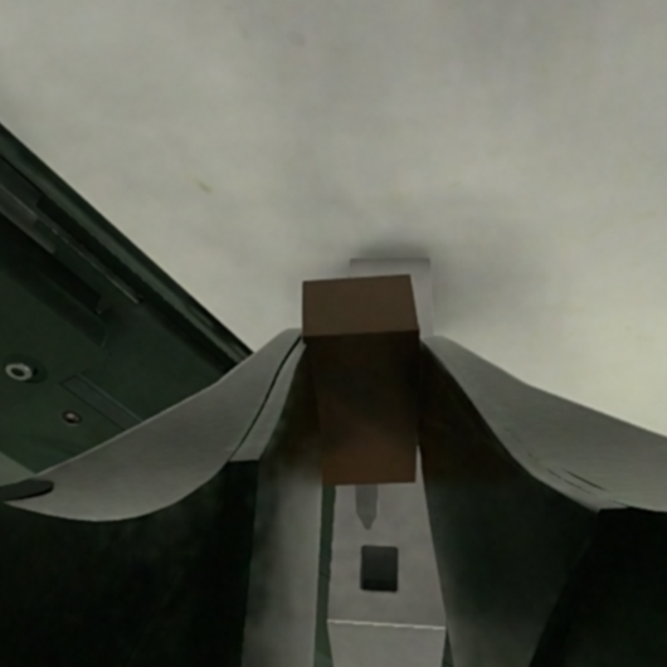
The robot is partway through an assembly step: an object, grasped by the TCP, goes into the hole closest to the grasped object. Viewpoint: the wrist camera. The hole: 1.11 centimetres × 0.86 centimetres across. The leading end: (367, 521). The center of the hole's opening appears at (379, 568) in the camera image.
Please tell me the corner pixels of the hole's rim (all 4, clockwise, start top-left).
(360, 544), (398, 546), (398, 592), (359, 590)
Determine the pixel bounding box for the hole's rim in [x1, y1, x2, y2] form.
[359, 544, 398, 592]
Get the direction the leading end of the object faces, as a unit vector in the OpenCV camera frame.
[0.11, 0.75, 0.66]
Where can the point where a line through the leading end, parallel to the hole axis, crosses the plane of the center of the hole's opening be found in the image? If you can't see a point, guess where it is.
(370, 592)
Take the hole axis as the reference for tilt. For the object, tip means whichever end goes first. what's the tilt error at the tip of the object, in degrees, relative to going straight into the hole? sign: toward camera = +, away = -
+5°
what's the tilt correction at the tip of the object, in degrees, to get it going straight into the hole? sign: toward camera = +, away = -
-5°
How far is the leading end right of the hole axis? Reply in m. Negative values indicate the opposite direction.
-0.0020
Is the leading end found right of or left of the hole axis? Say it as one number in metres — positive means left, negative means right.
+0.0020
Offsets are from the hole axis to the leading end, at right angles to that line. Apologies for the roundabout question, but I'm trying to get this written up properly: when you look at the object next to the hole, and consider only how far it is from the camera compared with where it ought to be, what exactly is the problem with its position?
It's too close to the camera
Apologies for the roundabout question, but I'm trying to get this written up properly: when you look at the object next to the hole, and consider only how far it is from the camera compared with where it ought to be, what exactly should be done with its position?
Move it farther from the camera
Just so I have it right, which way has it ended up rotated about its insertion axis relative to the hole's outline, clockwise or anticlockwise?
Anticlockwise
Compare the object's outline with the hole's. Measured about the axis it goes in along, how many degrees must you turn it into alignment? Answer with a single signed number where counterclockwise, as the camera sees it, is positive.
-5 degrees
